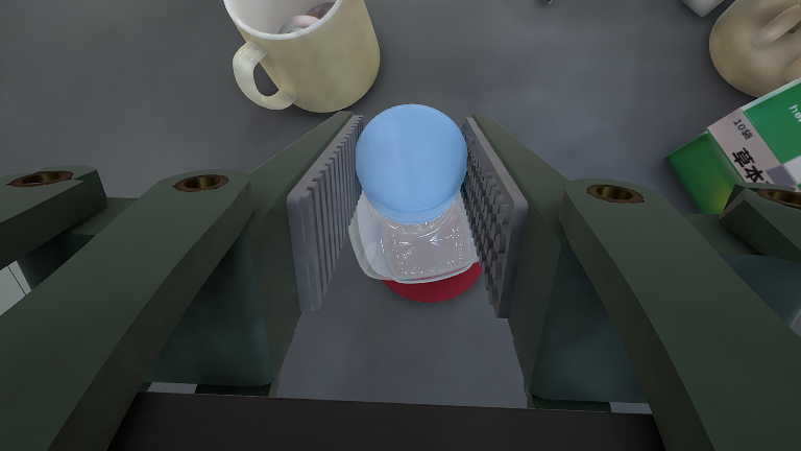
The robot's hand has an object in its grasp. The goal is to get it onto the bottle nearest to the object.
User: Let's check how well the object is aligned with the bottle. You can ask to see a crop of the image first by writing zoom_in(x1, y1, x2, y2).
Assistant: zoom_in(280, 90, 480, 290)
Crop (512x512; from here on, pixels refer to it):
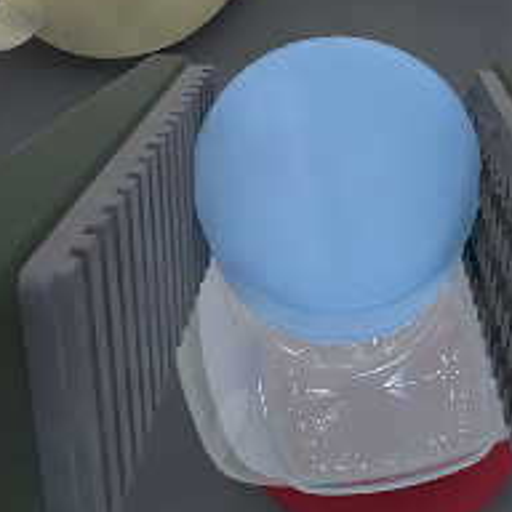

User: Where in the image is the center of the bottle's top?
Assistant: (340, 262)

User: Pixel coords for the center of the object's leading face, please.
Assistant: (336, 220)

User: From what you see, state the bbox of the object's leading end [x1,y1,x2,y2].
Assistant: [210, 100, 464, 345]

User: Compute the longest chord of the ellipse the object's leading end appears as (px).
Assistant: 254

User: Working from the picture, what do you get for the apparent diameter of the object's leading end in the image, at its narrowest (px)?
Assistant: 244

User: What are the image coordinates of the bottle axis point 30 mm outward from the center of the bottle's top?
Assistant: (320, 194)

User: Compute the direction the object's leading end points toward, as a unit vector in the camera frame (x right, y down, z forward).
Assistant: [0.03, 0.16, 0.99]

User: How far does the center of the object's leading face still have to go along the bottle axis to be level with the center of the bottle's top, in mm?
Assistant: Unclear from nearly end-on: probably 3 to 18 mm. A look from the side would help.

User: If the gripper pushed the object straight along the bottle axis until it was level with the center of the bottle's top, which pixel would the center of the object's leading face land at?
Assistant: (344, 249)

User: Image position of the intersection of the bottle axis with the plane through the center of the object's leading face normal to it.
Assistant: (332, 235)

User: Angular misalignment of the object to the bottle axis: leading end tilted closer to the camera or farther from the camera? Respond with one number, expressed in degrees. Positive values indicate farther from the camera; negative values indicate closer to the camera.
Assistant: 1

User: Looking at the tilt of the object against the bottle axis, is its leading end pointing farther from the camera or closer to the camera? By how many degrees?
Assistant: 1° farther

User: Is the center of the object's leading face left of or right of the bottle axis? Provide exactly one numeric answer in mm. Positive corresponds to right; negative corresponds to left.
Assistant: 1

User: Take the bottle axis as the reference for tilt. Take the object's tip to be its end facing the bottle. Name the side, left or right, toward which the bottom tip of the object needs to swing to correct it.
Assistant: right

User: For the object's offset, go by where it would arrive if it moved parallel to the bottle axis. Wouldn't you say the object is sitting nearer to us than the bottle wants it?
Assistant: No

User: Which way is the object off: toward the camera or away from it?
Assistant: Away from the camera, 2 mm.

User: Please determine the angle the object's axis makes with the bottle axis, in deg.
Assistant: 4
